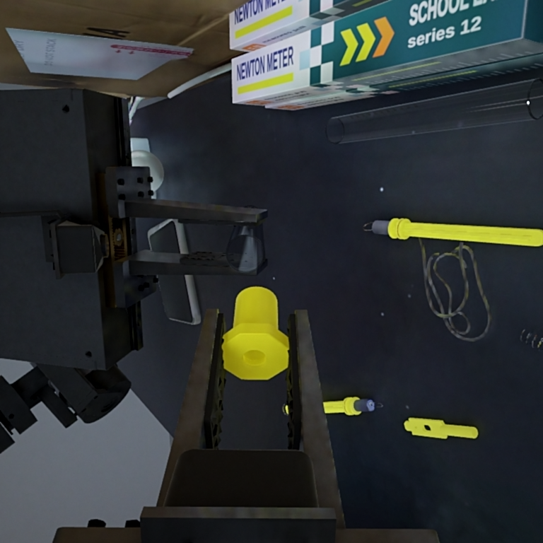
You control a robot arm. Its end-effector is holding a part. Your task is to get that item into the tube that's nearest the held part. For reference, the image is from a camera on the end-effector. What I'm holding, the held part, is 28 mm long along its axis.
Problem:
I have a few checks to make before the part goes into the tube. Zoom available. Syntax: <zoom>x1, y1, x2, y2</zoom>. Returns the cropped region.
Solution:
<zoom>140, 230, 340, 430</zoom>
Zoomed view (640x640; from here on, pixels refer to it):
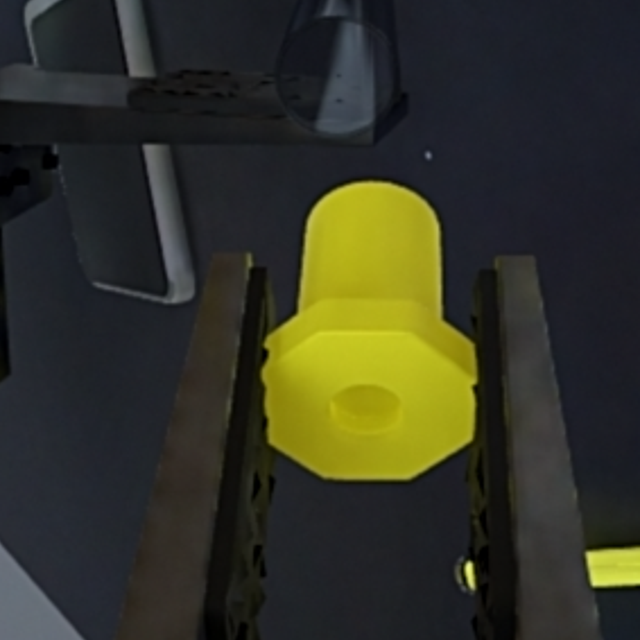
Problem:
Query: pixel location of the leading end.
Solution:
(373, 230)
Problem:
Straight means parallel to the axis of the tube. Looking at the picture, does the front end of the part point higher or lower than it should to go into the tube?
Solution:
higher
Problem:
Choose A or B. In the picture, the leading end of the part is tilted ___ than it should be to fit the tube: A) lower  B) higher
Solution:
B
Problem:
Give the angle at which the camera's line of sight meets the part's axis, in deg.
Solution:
42.0°
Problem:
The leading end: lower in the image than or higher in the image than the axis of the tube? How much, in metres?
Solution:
Lower, 0.0099 m
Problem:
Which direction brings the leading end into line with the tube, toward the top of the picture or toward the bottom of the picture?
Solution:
Up
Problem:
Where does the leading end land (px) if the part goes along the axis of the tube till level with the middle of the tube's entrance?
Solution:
(373, 142)
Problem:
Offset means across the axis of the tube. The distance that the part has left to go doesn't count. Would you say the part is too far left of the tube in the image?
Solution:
No
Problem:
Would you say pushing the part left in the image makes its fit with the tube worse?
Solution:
No
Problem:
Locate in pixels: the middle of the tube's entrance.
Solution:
(337, 78)
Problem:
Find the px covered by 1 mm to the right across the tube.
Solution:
6.7
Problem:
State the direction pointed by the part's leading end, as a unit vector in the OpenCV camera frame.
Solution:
[0.00, -0.62, 0.79]
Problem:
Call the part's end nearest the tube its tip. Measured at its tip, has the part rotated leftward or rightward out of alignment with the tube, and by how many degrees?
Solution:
Rightward, 1.6°
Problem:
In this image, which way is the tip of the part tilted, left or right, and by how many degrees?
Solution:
Right, 1.6 degrees
